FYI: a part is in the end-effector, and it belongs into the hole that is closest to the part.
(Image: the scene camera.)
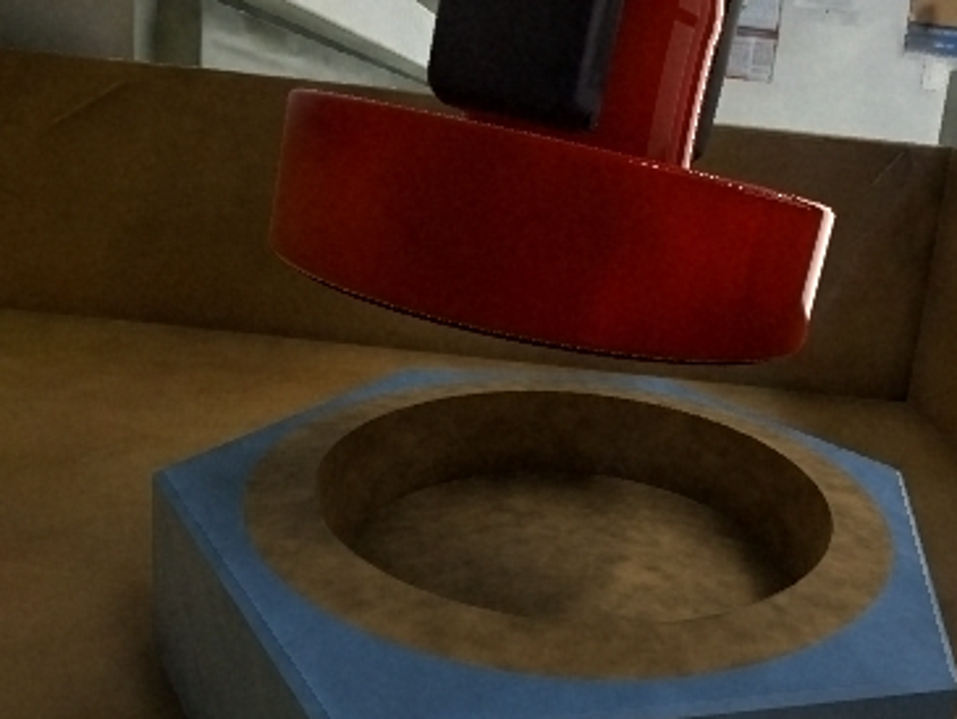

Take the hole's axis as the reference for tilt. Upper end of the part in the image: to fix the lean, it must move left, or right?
left
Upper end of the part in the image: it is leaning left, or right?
right
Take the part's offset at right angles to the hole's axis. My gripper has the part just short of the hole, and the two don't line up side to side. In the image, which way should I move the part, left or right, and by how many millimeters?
Right, 7.7 mm
